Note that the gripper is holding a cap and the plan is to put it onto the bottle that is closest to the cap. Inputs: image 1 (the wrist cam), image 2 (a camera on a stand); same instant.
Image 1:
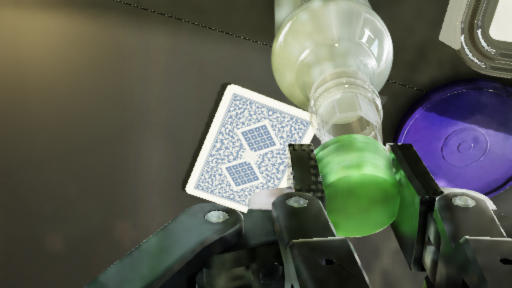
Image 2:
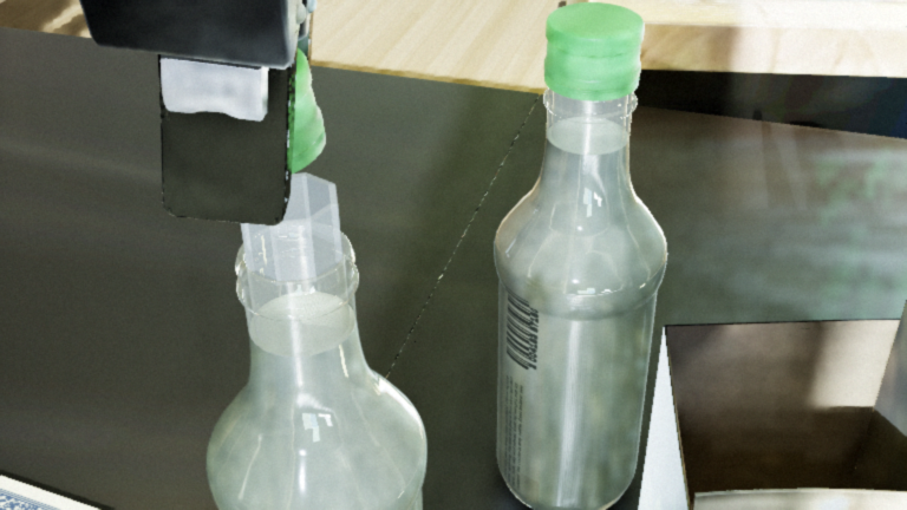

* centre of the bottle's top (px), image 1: (351, 139)
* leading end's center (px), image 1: (348, 166)
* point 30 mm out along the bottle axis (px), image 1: (365, 195)
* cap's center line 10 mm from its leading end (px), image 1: (353, 189)
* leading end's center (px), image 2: (262, 151)
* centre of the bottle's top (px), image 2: (288, 198)
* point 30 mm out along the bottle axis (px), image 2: (271, 55)
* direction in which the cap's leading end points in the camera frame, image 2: [0.15, 0.80, 0.58]
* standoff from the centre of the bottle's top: 9 mm
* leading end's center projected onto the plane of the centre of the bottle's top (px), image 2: (267, 193)
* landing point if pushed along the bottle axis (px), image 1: (345, 150)
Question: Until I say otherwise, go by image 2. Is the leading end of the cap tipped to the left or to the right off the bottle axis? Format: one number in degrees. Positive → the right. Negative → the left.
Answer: 7.9
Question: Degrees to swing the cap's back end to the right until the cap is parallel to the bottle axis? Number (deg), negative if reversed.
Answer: 7.9
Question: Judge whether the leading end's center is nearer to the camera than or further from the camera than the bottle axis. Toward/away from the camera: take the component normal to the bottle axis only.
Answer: further
